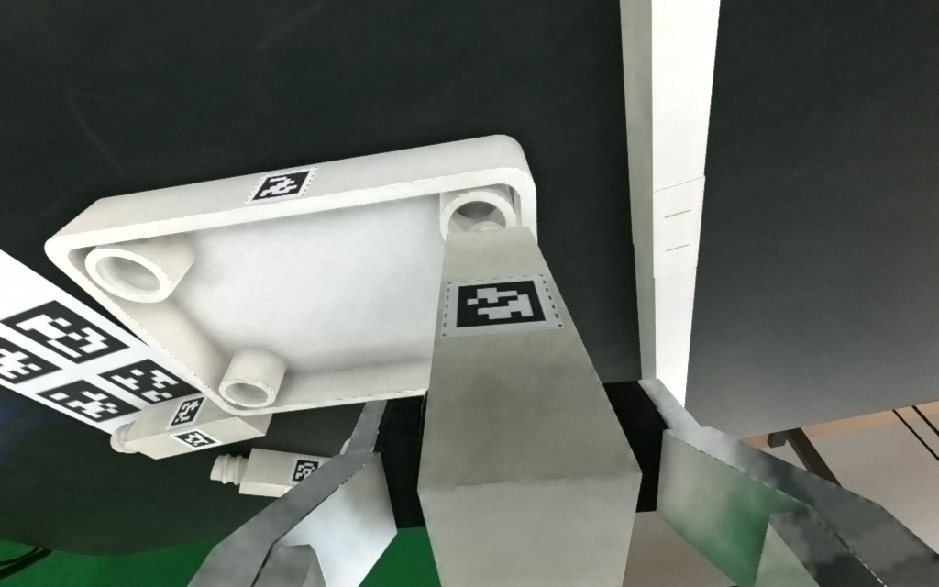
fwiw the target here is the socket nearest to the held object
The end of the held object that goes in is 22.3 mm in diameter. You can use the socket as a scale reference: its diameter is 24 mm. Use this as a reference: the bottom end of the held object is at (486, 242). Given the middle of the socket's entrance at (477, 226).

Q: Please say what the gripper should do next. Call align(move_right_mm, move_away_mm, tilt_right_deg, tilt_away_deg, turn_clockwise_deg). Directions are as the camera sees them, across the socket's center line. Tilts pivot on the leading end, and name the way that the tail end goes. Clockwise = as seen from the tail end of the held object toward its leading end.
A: align(-3.2, -7.5, 0, 15, 0)
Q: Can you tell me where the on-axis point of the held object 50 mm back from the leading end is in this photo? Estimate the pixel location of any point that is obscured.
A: (494, 299)
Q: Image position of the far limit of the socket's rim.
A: (480, 248)
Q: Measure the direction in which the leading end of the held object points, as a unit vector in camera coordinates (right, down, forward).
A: [-0.01, -0.48, 0.88]
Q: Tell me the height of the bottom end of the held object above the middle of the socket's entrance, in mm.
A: 2.5 mm
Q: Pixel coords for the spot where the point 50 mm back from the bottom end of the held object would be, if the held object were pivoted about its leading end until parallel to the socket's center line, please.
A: (498, 330)
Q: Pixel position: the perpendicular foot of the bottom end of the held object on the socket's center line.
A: (477, 229)
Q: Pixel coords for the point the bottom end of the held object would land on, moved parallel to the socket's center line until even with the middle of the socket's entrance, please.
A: (486, 239)
